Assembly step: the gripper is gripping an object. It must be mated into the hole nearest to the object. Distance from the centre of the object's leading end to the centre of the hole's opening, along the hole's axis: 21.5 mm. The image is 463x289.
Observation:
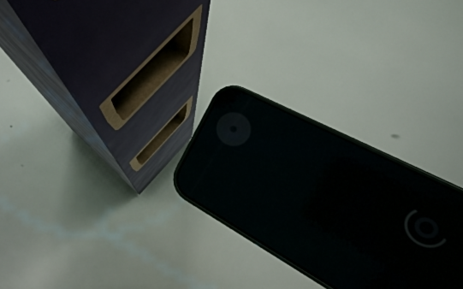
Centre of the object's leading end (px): (200, 135)
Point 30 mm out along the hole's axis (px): (243, 144)
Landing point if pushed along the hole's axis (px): (136, 81)

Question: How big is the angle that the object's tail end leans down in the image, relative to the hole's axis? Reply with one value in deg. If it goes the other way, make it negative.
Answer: -11.7

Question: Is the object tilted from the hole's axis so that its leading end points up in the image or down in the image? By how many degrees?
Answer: 11.7° down

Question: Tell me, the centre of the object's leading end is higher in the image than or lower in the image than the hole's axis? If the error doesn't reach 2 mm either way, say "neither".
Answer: Lower

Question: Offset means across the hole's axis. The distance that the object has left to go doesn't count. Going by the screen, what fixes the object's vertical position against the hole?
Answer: Bring it higher

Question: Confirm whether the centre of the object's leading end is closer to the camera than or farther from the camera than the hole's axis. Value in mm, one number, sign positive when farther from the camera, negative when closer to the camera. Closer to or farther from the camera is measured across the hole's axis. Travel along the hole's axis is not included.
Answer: -7.6

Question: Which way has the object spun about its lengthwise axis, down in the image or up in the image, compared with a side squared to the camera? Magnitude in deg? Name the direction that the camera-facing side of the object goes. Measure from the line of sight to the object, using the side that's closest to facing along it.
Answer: 1.0° down

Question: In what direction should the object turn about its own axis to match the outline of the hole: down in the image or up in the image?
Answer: Up

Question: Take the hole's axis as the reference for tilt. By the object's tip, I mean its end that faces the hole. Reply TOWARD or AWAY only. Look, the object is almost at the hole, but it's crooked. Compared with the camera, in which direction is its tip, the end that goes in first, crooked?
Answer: AWAY

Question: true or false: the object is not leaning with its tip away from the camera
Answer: false
